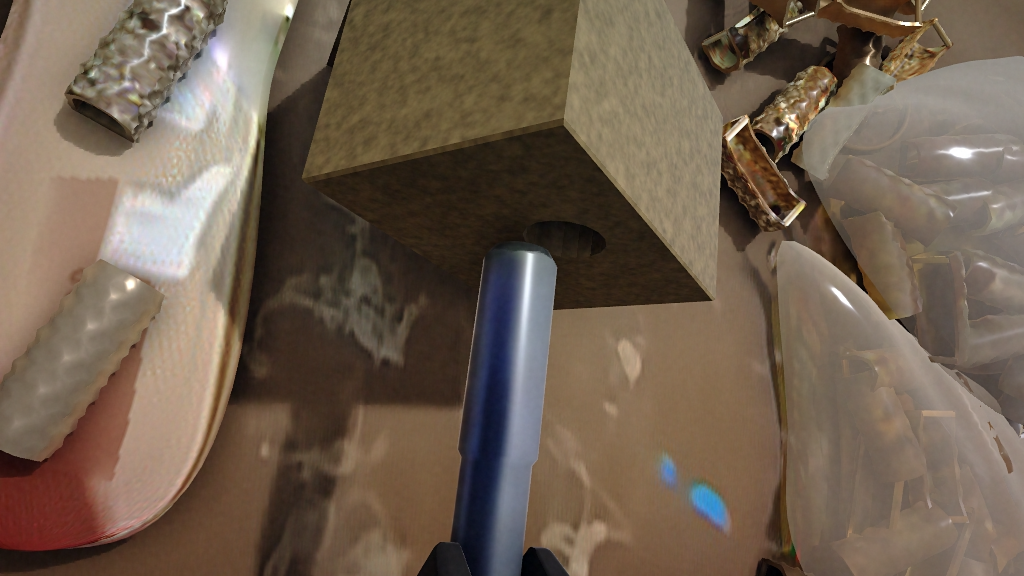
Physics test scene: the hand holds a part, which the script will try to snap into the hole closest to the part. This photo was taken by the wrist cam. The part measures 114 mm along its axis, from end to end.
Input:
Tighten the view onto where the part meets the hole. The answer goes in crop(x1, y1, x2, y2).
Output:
crop(340, 150, 710, 520)
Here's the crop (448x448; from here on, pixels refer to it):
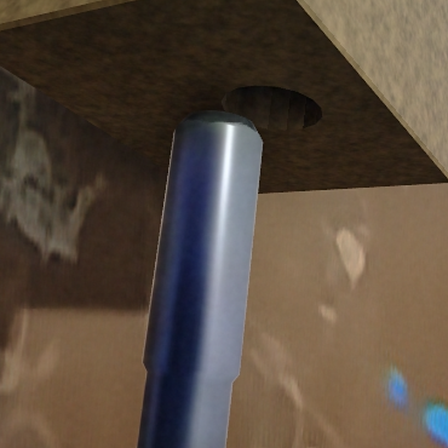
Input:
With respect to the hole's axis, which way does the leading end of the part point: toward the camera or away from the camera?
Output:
Toward
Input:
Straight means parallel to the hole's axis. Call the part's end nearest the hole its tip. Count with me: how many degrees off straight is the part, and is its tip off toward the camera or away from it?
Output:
6 degrees, toward the camera.
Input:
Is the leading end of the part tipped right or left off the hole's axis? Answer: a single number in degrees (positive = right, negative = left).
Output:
-1
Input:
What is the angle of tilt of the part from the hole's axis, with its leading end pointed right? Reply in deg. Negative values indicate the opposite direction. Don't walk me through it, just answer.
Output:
-1
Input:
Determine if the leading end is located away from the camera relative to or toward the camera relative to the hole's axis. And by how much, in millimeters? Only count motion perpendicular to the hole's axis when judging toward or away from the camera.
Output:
0.4 mm toward
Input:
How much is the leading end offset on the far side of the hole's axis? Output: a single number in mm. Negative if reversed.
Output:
-0.4
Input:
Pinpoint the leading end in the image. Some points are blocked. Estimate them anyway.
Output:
(220, 120)
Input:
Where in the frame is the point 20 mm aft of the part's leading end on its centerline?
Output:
(203, 260)
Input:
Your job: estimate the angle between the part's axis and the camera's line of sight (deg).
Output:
73
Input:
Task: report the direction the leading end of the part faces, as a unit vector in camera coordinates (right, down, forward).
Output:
[0.12, -0.96, 0.23]
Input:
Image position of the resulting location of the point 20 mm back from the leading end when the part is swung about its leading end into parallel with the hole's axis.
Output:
(200, 257)
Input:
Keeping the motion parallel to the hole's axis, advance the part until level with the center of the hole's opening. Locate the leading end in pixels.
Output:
(223, 101)
